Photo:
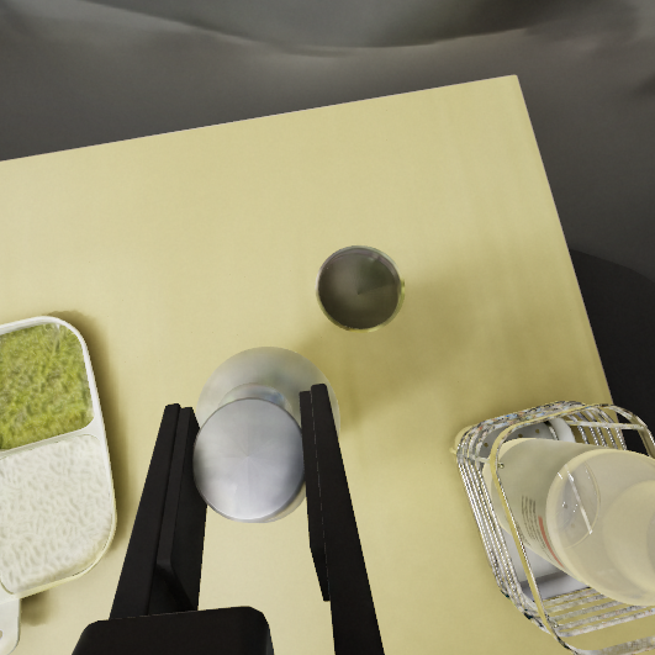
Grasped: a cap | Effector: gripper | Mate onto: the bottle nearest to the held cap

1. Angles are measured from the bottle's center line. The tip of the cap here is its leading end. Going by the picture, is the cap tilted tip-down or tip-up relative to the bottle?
tip-down
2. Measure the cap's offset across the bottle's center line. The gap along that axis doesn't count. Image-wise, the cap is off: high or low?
Low
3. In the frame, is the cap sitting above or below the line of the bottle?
Below
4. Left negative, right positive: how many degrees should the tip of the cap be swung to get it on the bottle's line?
-4°
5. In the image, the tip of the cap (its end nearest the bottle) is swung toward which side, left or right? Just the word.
right
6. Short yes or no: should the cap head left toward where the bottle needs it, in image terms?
Yes
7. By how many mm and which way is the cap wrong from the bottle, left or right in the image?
6.9 mm right
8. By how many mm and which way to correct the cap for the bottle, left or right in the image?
6.9 mm left
